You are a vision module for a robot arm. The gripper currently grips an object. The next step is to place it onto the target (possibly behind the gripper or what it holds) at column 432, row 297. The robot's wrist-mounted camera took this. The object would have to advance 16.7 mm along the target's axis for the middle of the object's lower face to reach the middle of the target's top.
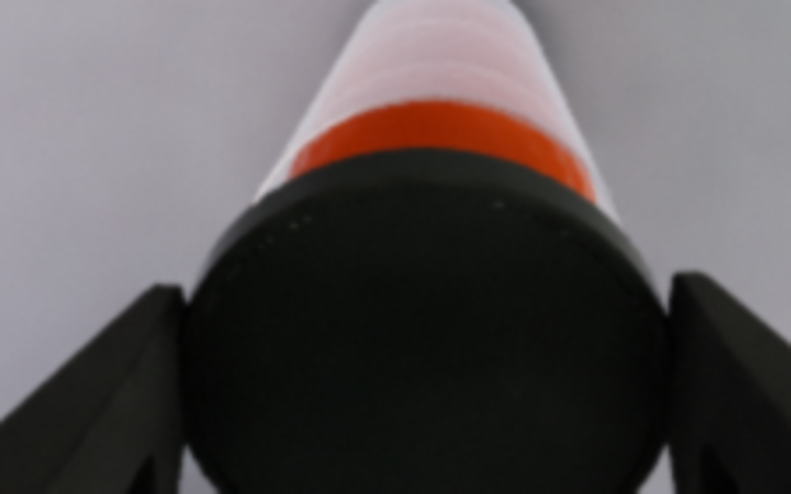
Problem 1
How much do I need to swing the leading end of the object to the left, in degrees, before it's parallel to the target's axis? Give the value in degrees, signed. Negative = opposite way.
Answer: -2
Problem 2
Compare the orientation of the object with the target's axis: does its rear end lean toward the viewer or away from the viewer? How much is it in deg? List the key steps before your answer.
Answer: If it were straight, the object would be seen about 24° from end-on
It's seen about 41° from end-on
Its rear end leans 41 - 24 = 17° away from the viewer, so its leading end points toward the viewer
Answer: 17 deg away
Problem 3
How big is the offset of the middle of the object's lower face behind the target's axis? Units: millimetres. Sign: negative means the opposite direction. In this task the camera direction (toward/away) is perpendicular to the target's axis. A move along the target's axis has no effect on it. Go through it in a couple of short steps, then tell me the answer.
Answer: Leading end at (424, 359), target at (432, 297)
Gap along the axis ≈ 16.7 mm
Pushed straight on, it lands at (428, 293)
Its miss has a component of 3.2 px toward the viewer
Scale that way ≈ 8.74 px/mm
Offset = 3.2 / 8.74 = 0.4 mm
Answer: -0.4
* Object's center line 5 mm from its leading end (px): (424, 397)
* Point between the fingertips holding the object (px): (424, 331)
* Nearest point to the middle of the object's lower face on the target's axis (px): (429, 363)
